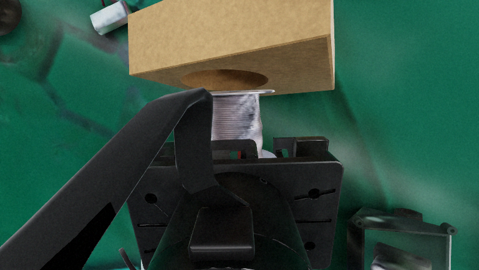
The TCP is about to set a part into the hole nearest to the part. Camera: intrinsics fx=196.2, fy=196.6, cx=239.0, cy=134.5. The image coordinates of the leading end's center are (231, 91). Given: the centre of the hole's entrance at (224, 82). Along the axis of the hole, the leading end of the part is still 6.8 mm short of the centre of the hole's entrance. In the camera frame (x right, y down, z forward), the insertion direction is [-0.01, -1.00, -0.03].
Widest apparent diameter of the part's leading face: 86 px
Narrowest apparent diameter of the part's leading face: 2 px
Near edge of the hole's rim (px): (223, 69)
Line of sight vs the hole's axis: 77°
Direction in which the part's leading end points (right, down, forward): [-0.03, -0.97, -0.24]
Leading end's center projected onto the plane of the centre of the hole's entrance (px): (231, 82)
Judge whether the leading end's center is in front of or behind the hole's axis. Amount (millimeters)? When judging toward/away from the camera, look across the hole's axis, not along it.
Hard to tell from this view: somewhere between 11 mm in front and 3 mm behind. A closer look or another angle would help.
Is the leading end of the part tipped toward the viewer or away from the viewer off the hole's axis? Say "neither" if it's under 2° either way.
Toward
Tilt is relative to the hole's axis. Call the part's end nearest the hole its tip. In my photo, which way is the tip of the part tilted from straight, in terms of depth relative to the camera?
Toward the camera
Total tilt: 12°
